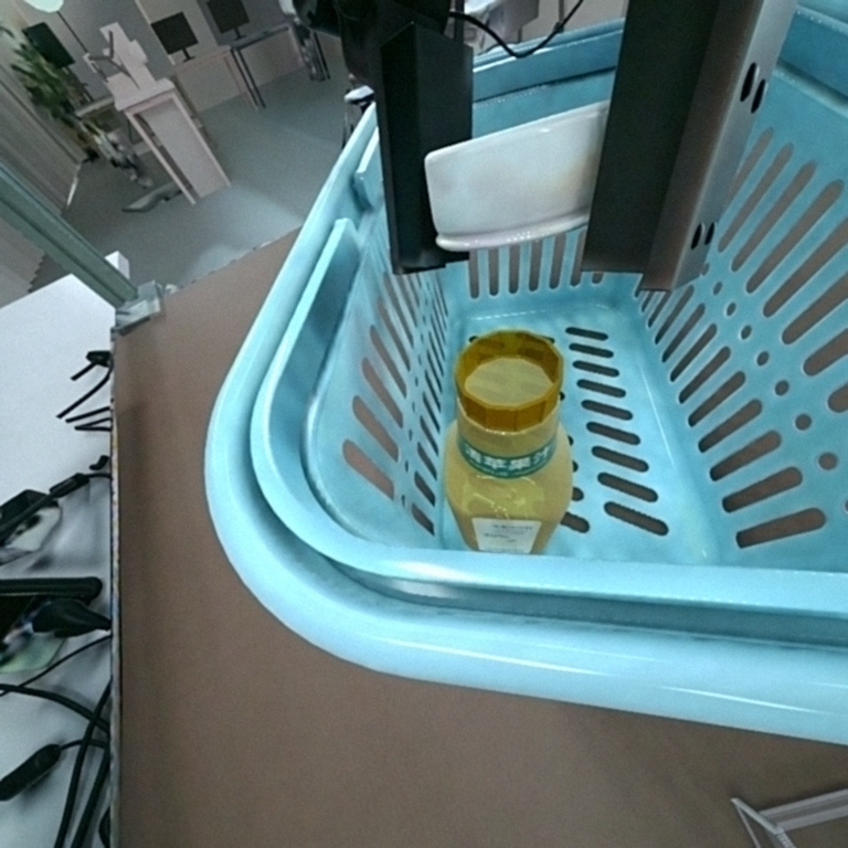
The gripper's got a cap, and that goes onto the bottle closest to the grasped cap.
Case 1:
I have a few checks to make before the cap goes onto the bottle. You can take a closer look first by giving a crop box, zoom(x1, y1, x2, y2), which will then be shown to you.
zoom(300, 0, 760, 460)
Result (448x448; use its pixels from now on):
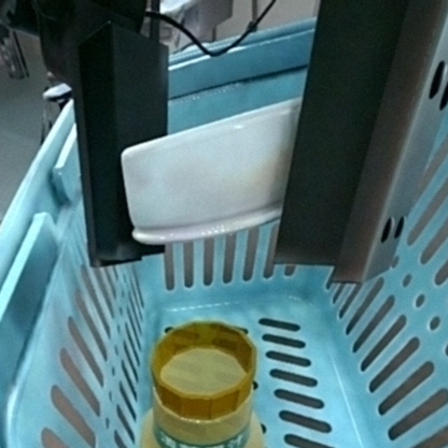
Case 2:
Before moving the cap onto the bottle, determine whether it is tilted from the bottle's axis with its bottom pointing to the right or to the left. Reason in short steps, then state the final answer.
Bottom at x=212, y=218
10 mm back along its center line: x=210, y=167
If it were straight, that would be at x=214, y=170
The difference has a component of 3.8 px to the left
At about 4.81 px/mm, that's 3.8 / 4.81 = 0.8 mm
Its rear end leans asin(0.8 / 10) = 5° that way, so its bottom points to the right
Answer: Right
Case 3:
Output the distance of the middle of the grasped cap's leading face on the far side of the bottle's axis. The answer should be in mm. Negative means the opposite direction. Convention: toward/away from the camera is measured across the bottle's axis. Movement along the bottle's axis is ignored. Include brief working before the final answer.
Bottom at x=212, y=218, bottle at x=201, y=356
Gap along the axis ≈ 34.7 mm
Pushed straight on, it lands at x=207, y=325
Its miss has a component of 31.1 px further from the camera
Scale that way ≈ 2.25 px/mm
Offset = 31.1 / 2.25 = 13.8 mm
Answer: 13.8
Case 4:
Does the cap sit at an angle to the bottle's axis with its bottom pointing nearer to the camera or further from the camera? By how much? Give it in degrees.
Nearer, 17 degrees
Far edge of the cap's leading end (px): x=213, y=203
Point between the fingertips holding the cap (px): x=204, y=275
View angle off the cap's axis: 80 degrees
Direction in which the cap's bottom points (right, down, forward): [0.22, 0.74, 0.63]
